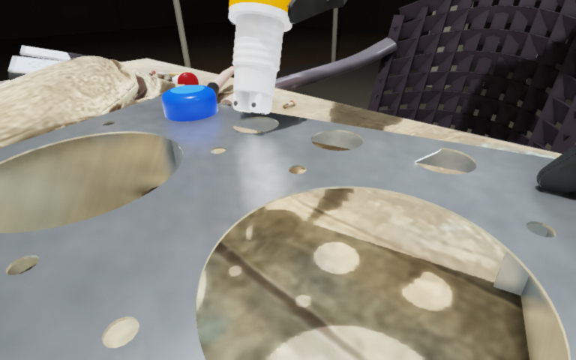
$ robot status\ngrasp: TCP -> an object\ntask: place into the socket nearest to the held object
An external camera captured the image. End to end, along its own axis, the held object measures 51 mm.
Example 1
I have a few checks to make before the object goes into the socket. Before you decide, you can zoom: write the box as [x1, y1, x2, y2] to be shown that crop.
[180, 0, 380, 200]
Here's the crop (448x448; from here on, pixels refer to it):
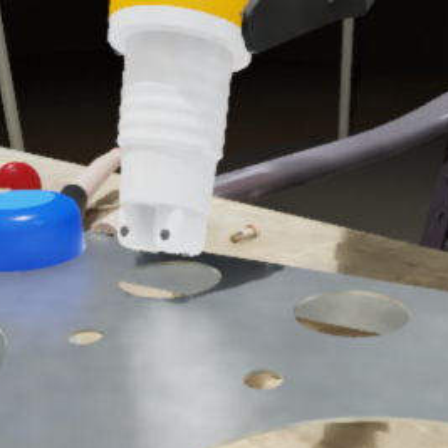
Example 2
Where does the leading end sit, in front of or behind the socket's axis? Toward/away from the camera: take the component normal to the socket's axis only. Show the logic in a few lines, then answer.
Leading end at (160, 253), socket at (169, 278)
Gap along the axis ≈ 7.7 mm
Pushed straight in, it lands at (163, 289)
Its miss has a component of 10.9 px toward the viewer
Scale that way ≈ 1.74 px/mm
Offset = 10.9 / 1.74 = 6.3 mm
Answer: In front
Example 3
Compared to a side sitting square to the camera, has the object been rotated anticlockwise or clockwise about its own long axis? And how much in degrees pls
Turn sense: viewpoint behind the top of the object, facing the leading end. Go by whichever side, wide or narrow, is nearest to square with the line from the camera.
33 deg clockwise
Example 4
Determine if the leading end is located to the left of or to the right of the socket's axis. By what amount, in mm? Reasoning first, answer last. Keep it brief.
Leading end at (160, 253), socket at (169, 278)
Gap along the axis ≈ 7.7 mm
Pushed straight in, it lands at (163, 289)
Its miss has a component of 7.6 px to the left
Scale that way ≈ 4.85 px/mm
Offset = 7.6 / 4.85 = 1.6 mm
Answer: 1.6 mm left
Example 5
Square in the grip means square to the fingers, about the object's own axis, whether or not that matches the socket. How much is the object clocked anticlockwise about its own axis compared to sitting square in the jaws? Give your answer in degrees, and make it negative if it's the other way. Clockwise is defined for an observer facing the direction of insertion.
-2
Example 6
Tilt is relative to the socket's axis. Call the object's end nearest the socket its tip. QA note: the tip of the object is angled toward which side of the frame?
Left
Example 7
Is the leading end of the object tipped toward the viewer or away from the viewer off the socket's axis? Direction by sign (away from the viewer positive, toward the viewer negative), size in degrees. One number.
-20
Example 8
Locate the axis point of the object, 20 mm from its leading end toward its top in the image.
(170, 148)
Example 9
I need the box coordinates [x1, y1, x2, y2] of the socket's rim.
[118, 261, 220, 297]
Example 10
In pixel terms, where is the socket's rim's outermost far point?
(168, 261)
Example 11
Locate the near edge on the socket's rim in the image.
(171, 297)
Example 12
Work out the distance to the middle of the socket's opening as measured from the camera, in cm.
15.3 cm
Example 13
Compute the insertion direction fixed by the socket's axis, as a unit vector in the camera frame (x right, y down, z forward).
[0.03, 0.86, 0.51]
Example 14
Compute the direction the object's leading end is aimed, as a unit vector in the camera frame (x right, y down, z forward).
[-0.12, 0.98, 0.16]
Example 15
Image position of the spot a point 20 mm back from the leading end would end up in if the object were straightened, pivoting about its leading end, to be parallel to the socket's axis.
(150, 147)
